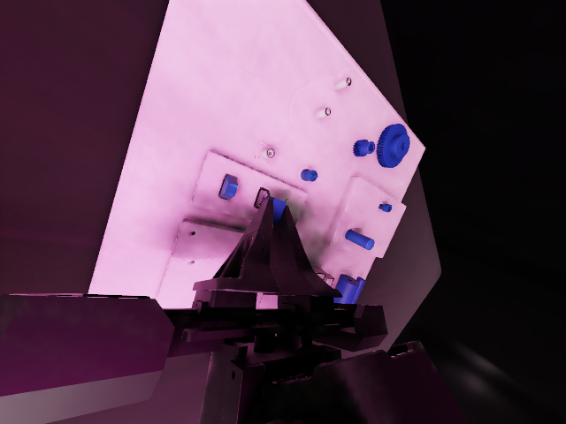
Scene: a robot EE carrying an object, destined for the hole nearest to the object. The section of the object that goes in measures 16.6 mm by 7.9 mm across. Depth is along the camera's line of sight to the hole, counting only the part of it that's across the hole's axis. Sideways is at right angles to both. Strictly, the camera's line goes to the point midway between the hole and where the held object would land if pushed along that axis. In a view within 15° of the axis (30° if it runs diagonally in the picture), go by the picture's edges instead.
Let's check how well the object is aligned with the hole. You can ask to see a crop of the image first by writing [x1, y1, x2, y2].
[210, 160, 310, 260]
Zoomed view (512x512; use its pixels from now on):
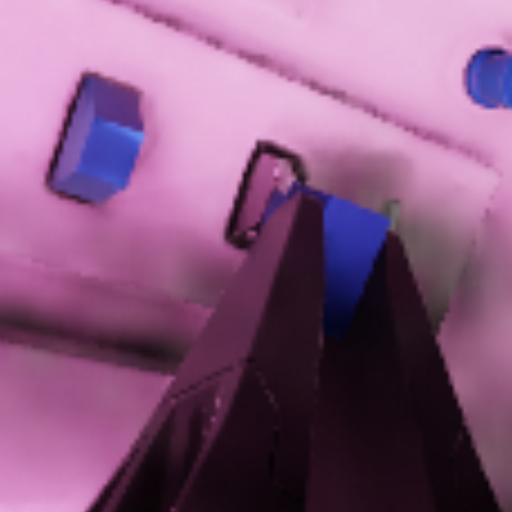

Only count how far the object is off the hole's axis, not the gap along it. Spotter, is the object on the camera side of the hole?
Yes

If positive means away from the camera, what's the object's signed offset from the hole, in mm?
-3.7 mm

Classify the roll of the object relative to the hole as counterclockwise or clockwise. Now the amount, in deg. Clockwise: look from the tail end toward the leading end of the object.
Clockwise, 3°

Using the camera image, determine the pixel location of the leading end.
[274, 237]

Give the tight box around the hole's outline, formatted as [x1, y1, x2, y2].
[234, 154, 297, 244]

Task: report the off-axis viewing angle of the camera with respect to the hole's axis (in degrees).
24°

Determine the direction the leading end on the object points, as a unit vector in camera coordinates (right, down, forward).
[-0.48, -0.22, 0.85]

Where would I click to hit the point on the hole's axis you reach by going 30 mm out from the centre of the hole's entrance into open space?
[327, 235]

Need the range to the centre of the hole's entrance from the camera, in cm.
17.9 cm

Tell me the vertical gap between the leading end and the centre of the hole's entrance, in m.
0.0194 m

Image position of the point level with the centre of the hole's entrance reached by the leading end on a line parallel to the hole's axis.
[240, 214]

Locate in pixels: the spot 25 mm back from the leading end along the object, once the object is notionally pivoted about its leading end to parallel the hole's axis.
[329, 274]

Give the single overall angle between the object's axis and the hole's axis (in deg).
3°
